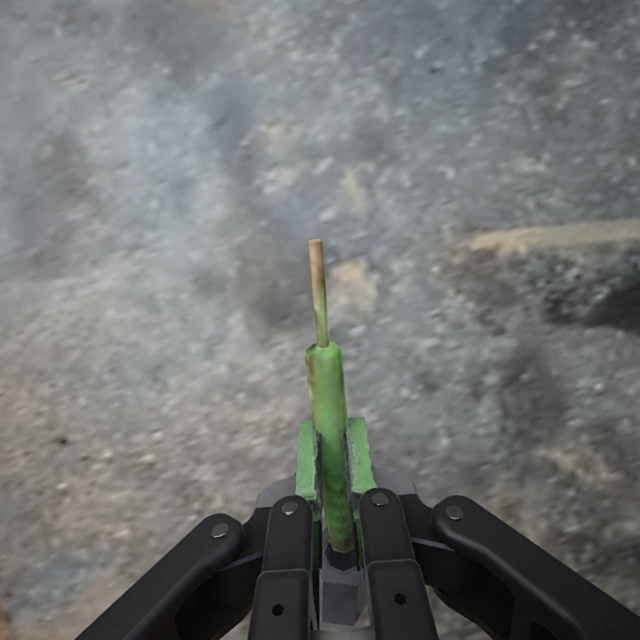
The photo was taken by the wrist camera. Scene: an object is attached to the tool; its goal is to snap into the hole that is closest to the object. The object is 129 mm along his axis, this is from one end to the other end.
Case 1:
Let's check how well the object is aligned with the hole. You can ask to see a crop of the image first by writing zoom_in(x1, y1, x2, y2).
zoom_in(290, 460, 420, 590)
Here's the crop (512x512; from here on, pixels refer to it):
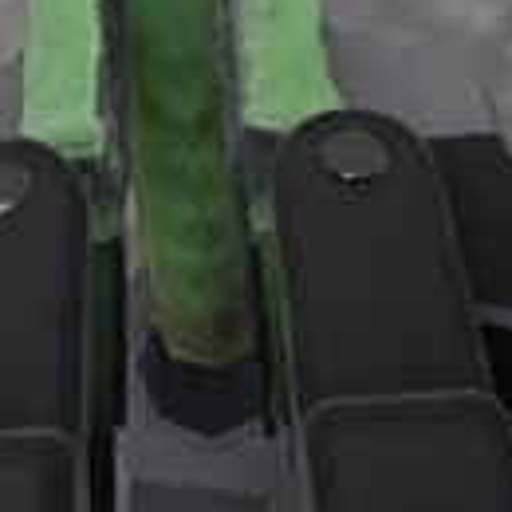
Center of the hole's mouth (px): [207, 364]
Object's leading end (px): [210, 322]
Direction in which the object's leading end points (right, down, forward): [0.10, 0.93, 0.36]
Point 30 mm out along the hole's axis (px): [217, 200]

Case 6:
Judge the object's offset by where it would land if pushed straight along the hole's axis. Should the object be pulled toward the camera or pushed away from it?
pulled

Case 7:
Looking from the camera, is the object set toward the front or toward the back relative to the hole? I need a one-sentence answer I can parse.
It is set toward the back.

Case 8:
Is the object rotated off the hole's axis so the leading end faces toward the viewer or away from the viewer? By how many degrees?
Toward, 10°
